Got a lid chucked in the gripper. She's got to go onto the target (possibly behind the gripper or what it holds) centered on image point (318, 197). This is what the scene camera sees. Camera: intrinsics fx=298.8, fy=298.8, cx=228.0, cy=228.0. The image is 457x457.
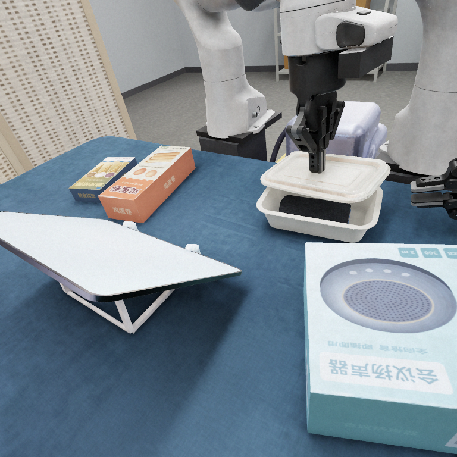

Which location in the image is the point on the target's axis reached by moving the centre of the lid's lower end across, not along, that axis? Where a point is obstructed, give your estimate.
(318, 183)
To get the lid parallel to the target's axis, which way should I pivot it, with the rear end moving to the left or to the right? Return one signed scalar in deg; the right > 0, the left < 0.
5
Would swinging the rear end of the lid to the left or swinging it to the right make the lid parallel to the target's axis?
Right
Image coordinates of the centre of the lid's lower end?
(321, 174)
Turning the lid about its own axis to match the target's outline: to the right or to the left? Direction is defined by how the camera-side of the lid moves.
Right
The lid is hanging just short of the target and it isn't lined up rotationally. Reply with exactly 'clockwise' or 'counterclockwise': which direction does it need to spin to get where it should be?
counterclockwise
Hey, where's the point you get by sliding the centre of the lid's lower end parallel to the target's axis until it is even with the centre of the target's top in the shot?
(320, 187)
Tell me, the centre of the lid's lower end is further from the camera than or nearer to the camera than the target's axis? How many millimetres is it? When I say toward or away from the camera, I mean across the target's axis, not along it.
Can't tell exactly from this view: somewhere between 26.0 mm further and 38.0 mm further. A closer look or another angle would help.
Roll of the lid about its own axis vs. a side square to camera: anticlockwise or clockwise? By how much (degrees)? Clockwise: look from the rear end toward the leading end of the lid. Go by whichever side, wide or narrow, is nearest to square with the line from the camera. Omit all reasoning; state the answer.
30 degrees clockwise
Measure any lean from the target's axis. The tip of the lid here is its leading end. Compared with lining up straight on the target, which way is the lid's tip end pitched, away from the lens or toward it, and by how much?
Toward the lens, 2°
